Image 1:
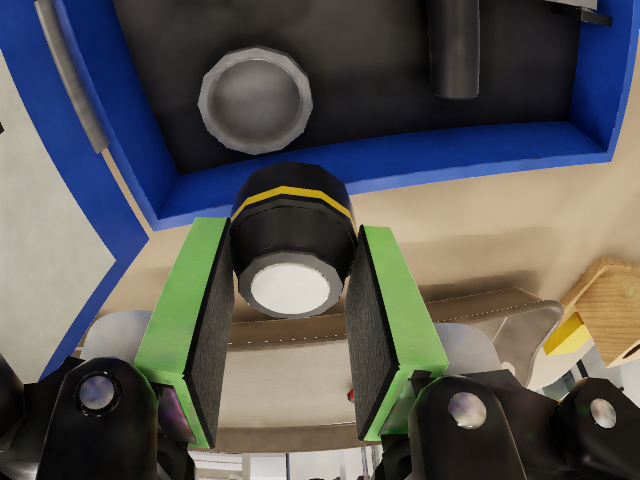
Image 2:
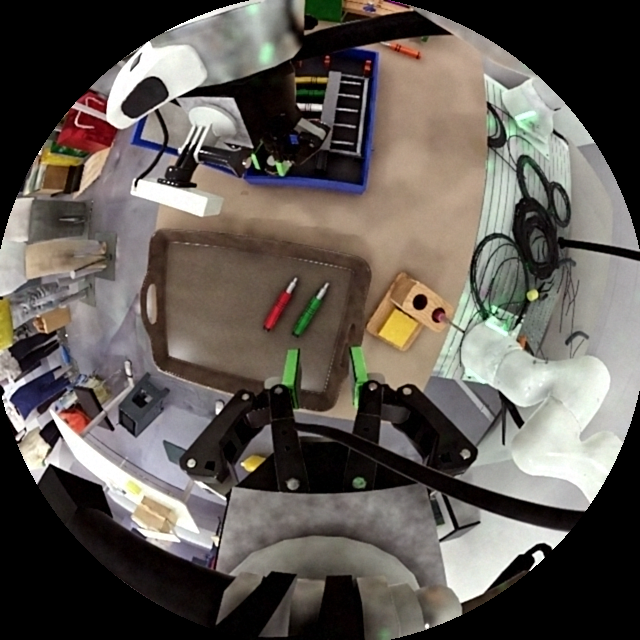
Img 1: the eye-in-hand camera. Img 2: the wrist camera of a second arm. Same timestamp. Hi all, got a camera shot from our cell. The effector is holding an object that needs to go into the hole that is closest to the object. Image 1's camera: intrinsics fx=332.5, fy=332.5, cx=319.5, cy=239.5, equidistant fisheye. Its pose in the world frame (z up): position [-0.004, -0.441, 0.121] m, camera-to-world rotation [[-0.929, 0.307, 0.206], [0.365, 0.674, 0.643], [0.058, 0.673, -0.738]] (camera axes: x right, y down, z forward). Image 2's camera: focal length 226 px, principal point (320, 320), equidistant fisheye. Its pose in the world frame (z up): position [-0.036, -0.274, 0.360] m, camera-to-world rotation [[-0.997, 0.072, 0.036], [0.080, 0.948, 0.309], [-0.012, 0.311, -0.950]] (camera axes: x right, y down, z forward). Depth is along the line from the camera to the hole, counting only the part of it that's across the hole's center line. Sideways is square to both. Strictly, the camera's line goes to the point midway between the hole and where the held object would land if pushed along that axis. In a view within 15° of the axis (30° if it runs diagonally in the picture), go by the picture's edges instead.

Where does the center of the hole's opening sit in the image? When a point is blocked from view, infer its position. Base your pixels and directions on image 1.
(254, 104)
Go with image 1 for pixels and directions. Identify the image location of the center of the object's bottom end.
(293, 211)
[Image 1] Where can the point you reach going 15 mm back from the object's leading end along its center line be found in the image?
(291, 254)
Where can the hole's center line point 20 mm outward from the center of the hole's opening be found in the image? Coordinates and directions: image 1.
(246, 127)
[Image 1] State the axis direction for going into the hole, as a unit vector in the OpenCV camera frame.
[-0.06, -0.67, 0.74]
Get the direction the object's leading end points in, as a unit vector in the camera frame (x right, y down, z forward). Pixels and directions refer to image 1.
[-0.04, -0.67, 0.74]
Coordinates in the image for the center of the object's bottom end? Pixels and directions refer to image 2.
(277, 166)
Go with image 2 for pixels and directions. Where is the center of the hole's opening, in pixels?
(277, 166)
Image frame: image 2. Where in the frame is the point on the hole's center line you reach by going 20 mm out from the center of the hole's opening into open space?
(274, 162)
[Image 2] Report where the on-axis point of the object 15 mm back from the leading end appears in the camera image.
(274, 162)
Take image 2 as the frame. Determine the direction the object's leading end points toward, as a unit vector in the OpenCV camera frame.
[0.03, -0.30, 0.95]
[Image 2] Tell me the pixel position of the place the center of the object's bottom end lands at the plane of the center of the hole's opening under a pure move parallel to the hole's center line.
(282, 175)
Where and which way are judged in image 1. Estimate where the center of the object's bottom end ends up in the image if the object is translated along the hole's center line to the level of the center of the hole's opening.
(294, 137)
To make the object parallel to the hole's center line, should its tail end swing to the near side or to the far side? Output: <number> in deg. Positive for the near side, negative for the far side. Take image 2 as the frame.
1
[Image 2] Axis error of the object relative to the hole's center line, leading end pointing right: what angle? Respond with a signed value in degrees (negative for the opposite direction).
1
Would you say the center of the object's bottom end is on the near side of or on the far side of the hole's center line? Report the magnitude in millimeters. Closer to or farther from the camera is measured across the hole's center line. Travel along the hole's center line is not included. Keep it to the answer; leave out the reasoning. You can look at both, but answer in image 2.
18.4 mm to the near side
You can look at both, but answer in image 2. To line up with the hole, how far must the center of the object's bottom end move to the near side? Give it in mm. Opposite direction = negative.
-18.4
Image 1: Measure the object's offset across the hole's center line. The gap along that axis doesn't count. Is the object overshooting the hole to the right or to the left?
right
